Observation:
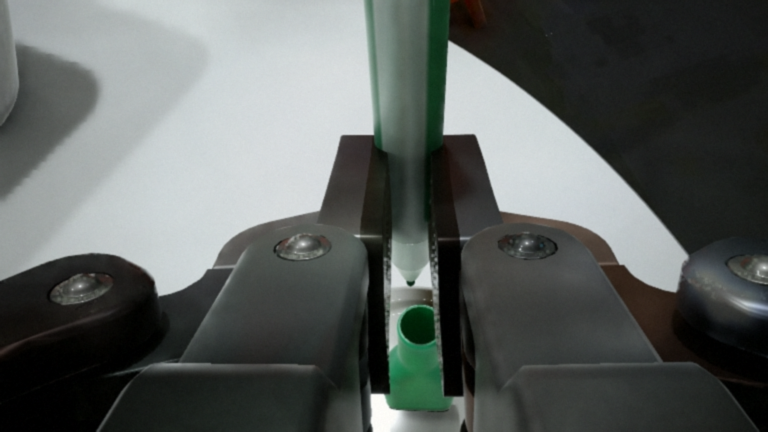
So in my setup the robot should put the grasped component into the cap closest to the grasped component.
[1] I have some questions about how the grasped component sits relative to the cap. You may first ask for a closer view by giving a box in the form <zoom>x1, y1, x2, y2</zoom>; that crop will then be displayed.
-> <zoom>320, 190, 490, 360</zoom>
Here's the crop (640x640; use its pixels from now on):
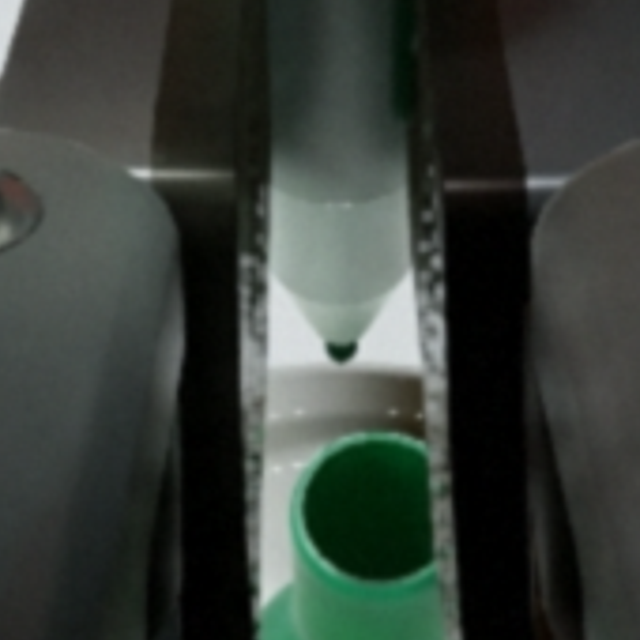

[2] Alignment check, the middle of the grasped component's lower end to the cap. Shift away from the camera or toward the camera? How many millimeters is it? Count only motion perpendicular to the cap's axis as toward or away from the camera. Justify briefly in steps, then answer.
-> Leading end at (341, 365), cap at (378, 509)
Gap along the axis ≈ 14.1 mm
Pushed straight in, it lands at (341, 477)
Its miss has a component of 31.0 px away from the camera
Scale that way ≈ 15.02 px/mm
Offset = 31.0 / 15.02 = 2.1 mm
Final answer: 2.1 mm toward

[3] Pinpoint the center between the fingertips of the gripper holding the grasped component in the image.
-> (337, 21)

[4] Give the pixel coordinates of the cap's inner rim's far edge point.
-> (379, 439)

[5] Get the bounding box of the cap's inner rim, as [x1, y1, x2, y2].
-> [301, 439, 456, 582]

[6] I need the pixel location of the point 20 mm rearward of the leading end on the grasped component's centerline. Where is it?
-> (338, 171)

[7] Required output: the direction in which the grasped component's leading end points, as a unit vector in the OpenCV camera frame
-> [0.04, 0.57, 0.82]

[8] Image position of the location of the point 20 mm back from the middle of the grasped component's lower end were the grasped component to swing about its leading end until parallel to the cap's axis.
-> (340, 167)

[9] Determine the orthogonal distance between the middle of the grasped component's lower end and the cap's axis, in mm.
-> 3.1
